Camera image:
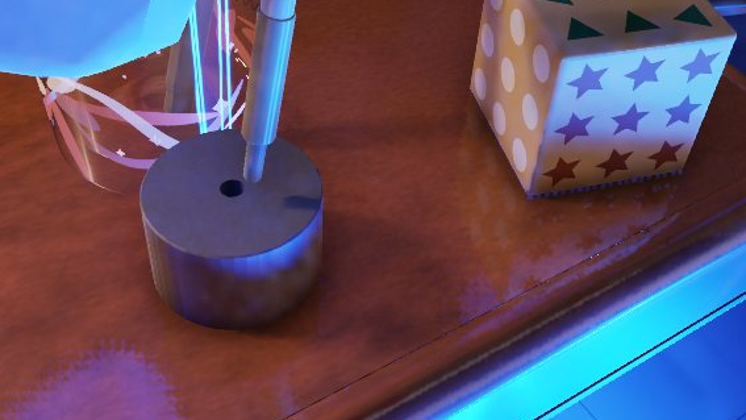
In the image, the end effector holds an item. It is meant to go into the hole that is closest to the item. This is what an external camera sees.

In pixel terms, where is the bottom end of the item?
(252, 176)
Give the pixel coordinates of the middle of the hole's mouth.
(232, 188)
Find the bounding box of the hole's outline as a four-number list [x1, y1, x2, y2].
[219, 179, 244, 197]
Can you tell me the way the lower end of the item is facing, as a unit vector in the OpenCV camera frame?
[-0.20, 0.73, 0.65]
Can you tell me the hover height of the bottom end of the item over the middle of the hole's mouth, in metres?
0.0073 m
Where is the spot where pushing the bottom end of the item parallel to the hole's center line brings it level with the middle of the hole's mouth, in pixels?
(253, 196)
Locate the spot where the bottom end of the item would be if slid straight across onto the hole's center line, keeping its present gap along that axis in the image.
(230, 169)
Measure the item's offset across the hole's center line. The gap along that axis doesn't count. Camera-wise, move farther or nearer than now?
Farther
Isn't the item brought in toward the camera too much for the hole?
Yes
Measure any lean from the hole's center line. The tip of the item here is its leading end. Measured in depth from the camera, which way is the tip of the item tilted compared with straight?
Toward the camera
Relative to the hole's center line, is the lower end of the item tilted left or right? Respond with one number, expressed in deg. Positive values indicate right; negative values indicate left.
-9
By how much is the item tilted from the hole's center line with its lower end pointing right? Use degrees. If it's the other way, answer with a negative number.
-9
